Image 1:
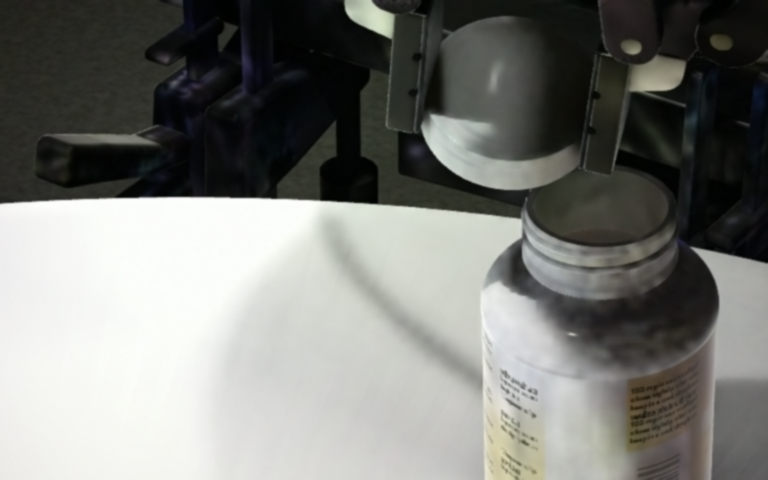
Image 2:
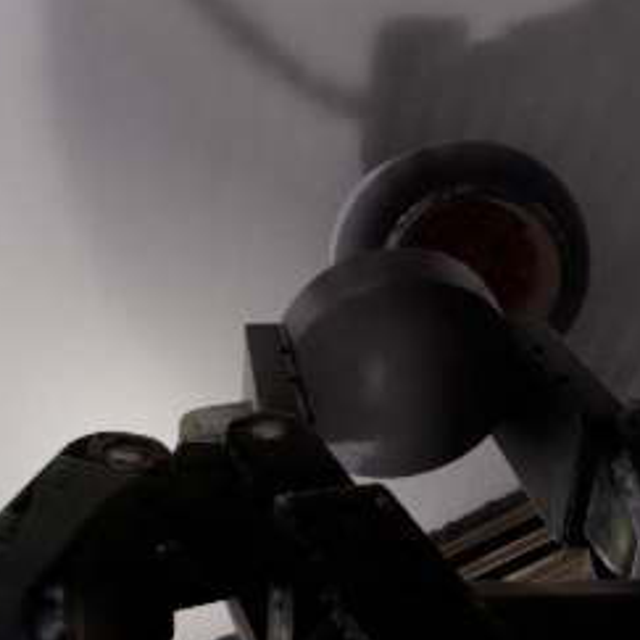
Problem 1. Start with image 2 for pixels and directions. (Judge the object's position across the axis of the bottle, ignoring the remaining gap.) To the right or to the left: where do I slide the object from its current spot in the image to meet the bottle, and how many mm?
To the right, 19.3 mm
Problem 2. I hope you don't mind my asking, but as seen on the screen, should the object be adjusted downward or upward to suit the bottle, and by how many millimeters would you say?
Upward, 10.4 mm
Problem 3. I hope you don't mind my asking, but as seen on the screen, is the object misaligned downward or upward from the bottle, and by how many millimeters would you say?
Downward, 10.4 mm
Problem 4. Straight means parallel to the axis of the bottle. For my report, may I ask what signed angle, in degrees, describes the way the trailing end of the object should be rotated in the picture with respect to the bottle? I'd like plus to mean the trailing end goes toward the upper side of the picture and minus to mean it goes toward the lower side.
+22°
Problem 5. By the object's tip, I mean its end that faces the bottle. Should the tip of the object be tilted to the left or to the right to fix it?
The tip should be tilted to the right.
